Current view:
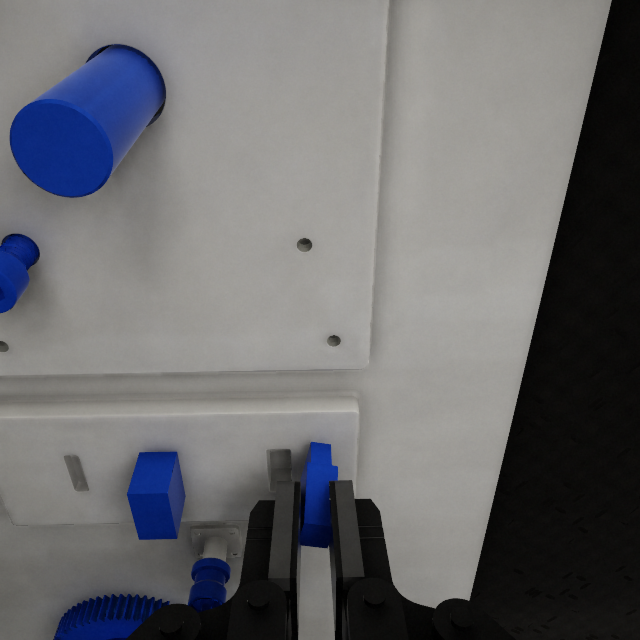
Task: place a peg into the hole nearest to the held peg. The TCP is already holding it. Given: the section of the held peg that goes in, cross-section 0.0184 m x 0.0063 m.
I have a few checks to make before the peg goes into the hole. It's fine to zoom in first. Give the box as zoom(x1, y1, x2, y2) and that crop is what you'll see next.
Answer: zoom(240, 400, 400, 560)
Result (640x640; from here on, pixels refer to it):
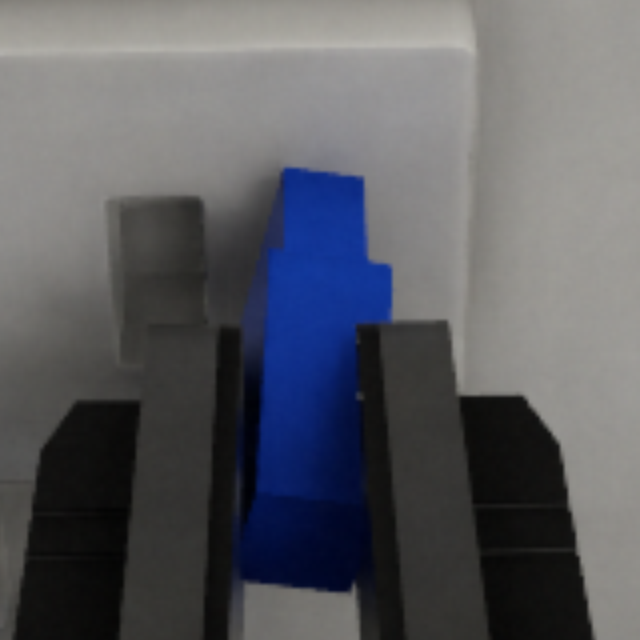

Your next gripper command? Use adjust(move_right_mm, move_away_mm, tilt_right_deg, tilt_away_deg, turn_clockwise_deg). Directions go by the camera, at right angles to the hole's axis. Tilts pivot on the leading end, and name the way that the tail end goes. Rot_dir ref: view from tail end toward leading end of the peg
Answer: adjust(-11.2, 5.4, 1, 0, -12)

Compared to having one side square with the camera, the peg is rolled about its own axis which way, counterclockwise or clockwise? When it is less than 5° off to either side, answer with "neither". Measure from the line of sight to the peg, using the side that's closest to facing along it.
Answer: Clockwise

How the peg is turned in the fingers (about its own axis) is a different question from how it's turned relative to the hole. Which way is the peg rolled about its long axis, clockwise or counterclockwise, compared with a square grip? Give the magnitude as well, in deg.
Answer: Clockwise, 11.6°
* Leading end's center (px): (300, 255)
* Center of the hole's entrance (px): (158, 285)
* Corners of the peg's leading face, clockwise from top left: (283, 166), (364, 177), (315, 338), (239, 328)
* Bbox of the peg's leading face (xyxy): [239, 166, 364, 338]
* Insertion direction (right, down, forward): [-0.03, -0.56, 0.83]
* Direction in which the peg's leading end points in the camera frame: [-0.02, -0.55, 0.83]
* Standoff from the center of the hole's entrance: 1.8 mm
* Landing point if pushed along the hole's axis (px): (299, 237)
